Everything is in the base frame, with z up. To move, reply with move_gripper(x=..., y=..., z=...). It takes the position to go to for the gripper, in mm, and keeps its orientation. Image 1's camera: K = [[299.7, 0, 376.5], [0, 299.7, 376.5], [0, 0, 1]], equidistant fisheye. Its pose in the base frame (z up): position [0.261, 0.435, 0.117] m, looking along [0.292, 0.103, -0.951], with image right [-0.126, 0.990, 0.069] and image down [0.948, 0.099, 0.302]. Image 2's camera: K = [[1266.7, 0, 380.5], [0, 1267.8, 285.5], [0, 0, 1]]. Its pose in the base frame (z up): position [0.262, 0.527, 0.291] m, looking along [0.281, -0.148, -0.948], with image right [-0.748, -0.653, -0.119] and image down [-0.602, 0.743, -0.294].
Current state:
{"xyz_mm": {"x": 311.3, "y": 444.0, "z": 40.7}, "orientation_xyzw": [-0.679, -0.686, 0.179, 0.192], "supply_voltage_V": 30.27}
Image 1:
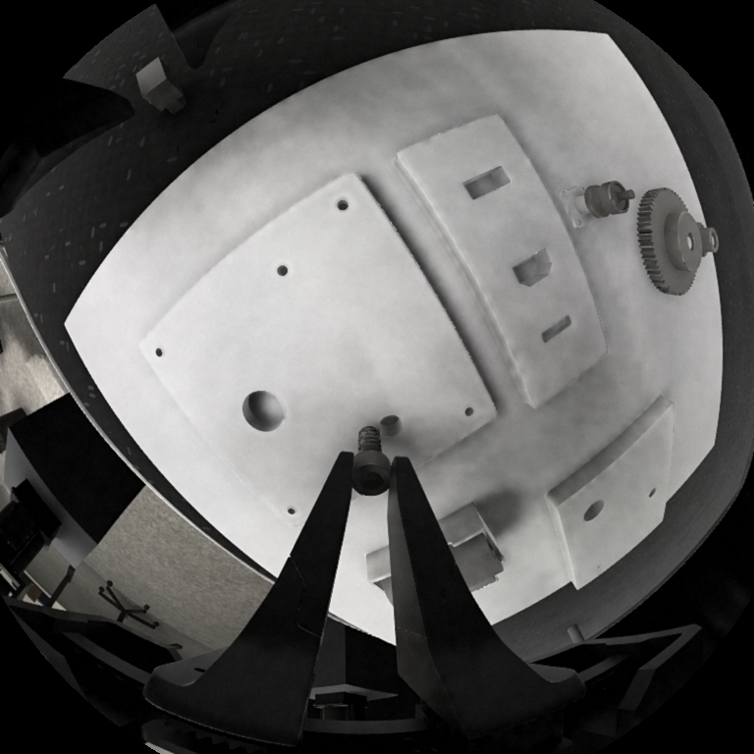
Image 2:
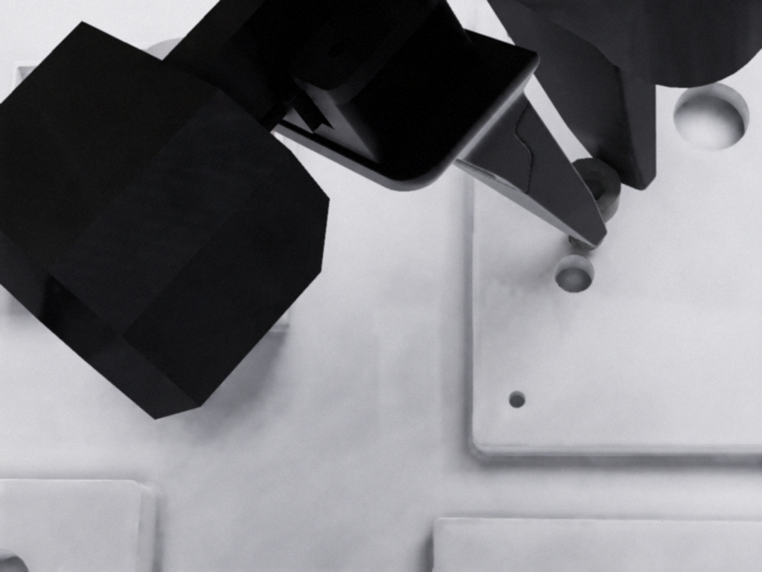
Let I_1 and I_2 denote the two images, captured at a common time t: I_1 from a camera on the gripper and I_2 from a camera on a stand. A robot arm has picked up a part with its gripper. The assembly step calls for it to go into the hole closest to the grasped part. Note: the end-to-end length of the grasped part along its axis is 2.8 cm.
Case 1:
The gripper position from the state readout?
{"x": 311.3, "y": 444.0, "z": 40.7}
